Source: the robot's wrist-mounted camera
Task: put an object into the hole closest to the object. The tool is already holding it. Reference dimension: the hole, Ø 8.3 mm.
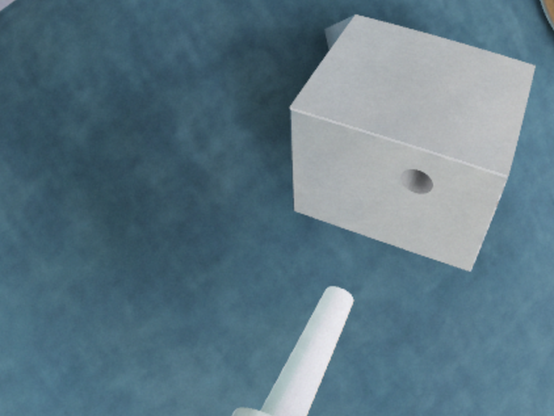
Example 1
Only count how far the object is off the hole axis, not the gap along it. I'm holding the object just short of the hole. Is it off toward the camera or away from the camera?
It's off toward the camera.
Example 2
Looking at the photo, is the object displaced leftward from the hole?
Yes
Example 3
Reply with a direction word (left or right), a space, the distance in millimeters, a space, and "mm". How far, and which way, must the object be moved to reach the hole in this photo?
right 5.3 mm
